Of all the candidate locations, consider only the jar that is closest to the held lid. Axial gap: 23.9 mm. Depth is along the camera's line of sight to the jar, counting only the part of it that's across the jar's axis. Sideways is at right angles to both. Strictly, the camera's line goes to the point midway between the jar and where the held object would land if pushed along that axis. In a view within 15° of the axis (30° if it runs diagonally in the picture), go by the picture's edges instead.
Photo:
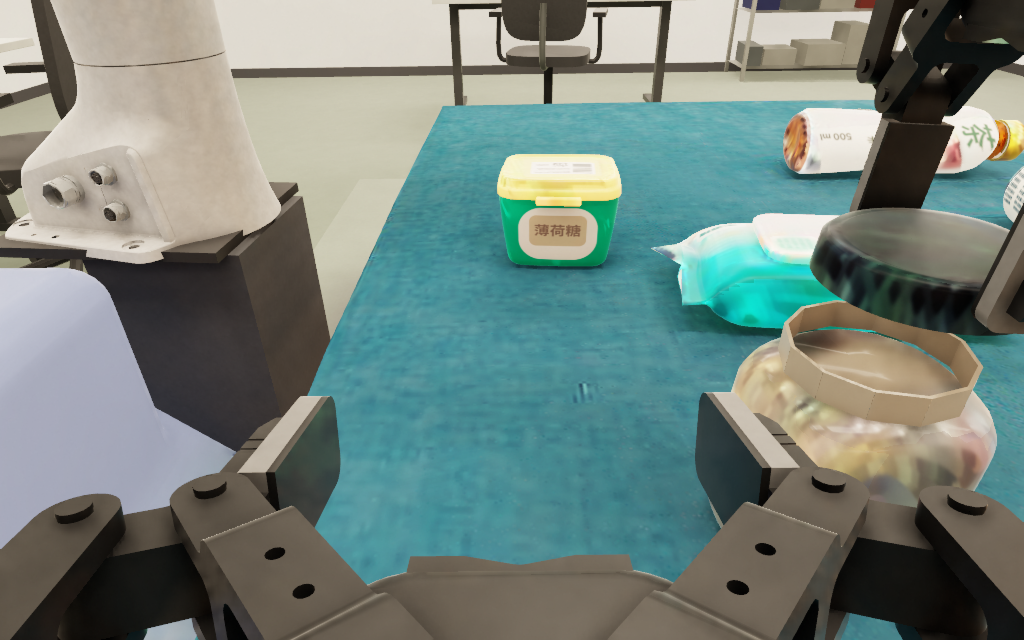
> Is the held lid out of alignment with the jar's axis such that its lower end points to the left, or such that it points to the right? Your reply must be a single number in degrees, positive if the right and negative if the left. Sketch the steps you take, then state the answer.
Lower end at (919, 282)
10 mm back along its center line: (930, 254)
If it were straight, that would be at (929, 254)
The difference has a component of 1.0 px to the right
At about 3.65 px/mm, that's 1.0 / 3.65 = 0.3 mm
Its rear end leans asin(0.3 / 10) = 2° that way, so its lower end points to the left
Answer: -2
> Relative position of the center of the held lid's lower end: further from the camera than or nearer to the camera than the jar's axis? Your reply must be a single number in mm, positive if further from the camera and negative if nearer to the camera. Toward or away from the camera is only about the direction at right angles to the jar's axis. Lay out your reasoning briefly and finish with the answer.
Lower end at (919, 282), jar at (878, 343)
Gap along the axis ≈ 23.9 mm
Pushed straight on, it lands at (897, 342)
Its miss has a component of 5.9 px further from the camera
Scale that way ≈ 1.38 px/mm
Offset = 5.9 / 1.38 = 4.3 mm
Answer: 4.3
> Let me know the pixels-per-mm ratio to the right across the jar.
3.3
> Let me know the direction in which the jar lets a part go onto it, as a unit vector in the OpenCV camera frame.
[0.01, 0.85, 0.52]
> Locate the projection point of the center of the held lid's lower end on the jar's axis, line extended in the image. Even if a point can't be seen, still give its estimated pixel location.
(899, 283)
